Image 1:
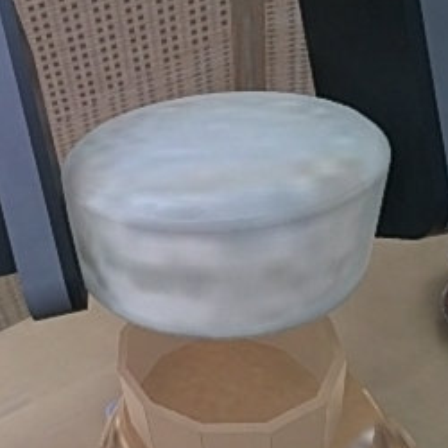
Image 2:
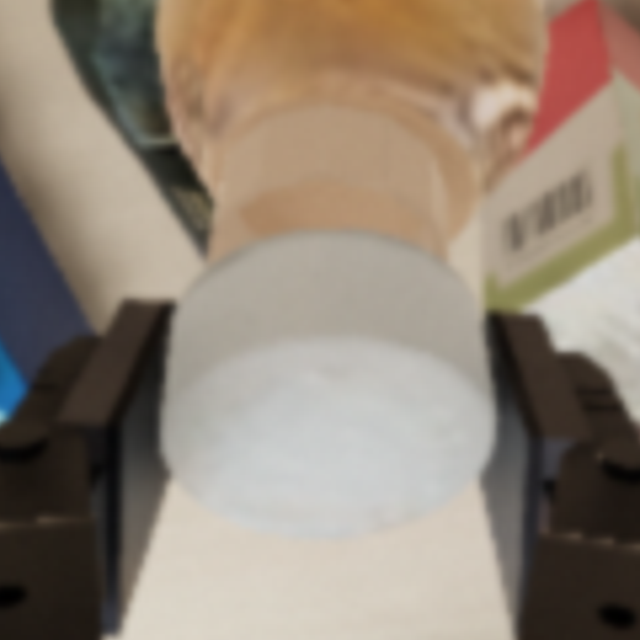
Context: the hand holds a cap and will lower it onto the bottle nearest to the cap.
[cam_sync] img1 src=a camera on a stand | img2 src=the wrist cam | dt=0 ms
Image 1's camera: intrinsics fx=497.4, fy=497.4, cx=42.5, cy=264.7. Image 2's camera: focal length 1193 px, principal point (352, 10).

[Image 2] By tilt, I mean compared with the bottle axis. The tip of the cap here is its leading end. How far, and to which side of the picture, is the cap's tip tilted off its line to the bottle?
5° to the left

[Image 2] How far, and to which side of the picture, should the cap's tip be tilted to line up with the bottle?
5° to the right

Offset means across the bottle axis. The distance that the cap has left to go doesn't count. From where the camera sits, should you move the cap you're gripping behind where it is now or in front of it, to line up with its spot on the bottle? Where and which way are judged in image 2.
Behind

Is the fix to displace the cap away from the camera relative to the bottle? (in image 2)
Yes
